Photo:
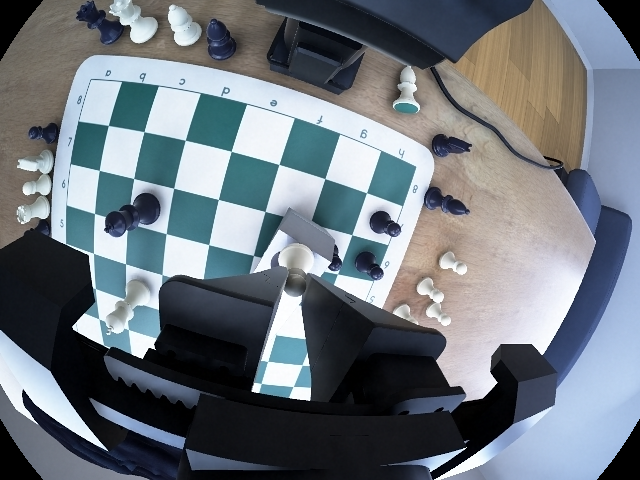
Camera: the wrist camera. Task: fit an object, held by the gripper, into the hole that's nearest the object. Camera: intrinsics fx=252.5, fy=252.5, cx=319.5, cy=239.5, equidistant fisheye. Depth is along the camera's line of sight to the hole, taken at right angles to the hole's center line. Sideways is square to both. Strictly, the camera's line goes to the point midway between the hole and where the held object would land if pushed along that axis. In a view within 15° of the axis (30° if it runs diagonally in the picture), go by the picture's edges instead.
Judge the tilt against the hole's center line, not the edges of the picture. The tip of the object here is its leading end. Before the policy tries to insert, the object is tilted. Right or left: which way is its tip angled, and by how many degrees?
Left, 11 degrees
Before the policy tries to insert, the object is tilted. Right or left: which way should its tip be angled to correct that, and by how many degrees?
Right, 11 degrees
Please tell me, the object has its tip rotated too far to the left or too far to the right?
Too far to the left.
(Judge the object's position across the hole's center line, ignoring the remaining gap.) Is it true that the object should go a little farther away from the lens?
Yes
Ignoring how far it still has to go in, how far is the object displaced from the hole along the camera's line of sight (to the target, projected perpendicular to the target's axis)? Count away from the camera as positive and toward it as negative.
-9.8 mm
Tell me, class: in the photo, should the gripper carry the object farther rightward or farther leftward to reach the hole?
It should carry it farther leftward.
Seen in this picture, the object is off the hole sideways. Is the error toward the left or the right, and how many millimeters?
Toward the right, 2.1 mm
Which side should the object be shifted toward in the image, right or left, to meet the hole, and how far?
Left, 2.1 mm
